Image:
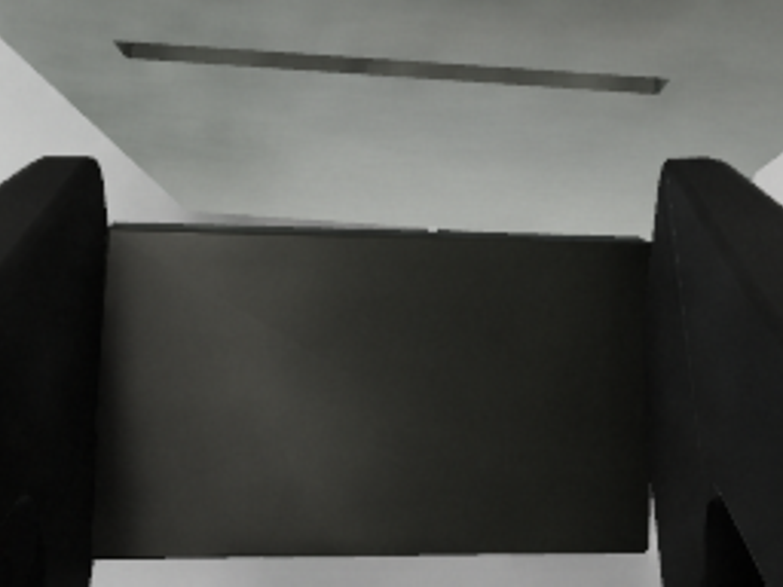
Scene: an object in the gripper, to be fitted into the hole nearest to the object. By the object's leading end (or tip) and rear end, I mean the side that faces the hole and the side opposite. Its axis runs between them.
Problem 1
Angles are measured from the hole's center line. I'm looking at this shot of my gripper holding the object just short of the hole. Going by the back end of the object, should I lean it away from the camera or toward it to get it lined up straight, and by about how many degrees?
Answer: Toward the camera, 13°
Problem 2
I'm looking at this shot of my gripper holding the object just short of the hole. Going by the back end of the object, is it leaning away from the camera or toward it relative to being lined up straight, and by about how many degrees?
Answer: Away from the camera, 13°
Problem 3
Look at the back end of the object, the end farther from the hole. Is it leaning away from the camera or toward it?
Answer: Away
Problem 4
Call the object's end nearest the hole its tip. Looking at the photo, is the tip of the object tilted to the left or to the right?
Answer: To the left.
